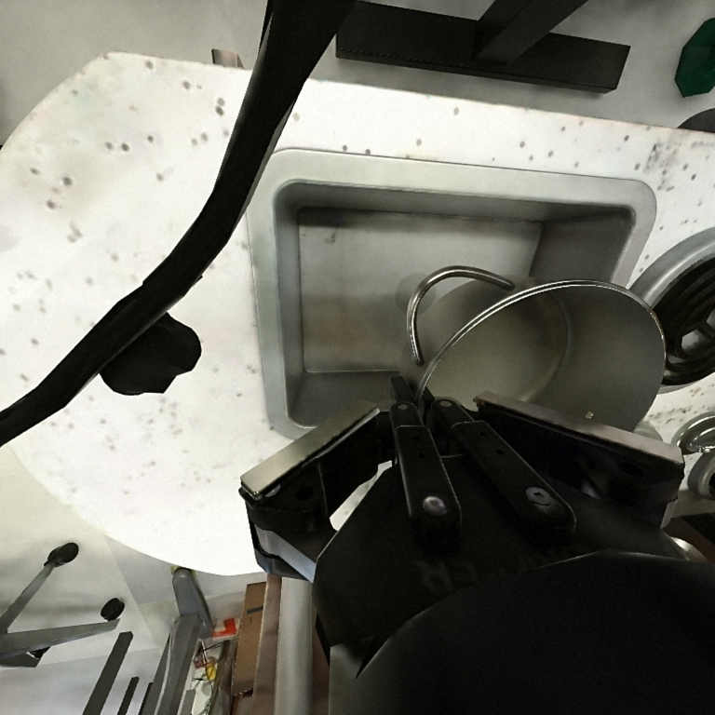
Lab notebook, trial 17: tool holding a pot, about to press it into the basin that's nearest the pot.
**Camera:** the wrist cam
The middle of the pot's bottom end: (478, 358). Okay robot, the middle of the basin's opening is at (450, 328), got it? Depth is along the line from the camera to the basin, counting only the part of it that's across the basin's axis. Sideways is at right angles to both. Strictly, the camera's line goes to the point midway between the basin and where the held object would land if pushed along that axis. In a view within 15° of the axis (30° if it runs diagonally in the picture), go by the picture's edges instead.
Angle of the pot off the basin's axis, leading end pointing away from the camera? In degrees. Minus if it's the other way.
+3
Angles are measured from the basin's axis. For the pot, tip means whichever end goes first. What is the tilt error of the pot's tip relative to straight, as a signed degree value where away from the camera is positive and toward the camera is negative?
+3°
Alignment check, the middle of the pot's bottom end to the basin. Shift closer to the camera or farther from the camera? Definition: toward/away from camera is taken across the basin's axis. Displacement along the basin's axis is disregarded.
closer
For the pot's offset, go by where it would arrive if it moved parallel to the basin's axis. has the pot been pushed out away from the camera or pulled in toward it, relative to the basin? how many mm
pushed out away from the camera, 29 mm
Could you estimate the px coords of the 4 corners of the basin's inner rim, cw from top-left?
(272, 181), (642, 209), (553, 414), (289, 429)
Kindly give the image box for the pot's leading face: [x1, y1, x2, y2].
[406, 283, 551, 418]
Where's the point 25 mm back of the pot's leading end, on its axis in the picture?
(498, 375)
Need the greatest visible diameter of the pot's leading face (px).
156
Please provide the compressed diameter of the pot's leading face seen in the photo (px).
121
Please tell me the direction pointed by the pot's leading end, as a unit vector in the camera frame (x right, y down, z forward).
[-0.09, -0.43, 0.90]
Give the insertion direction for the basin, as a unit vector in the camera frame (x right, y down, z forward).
[-0.15, -0.43, 0.89]
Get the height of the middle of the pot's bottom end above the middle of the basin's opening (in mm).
9
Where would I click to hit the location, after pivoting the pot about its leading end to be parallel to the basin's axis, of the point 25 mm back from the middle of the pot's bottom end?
(500, 375)
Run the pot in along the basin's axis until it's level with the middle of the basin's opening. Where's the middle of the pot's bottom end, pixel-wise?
(472, 353)
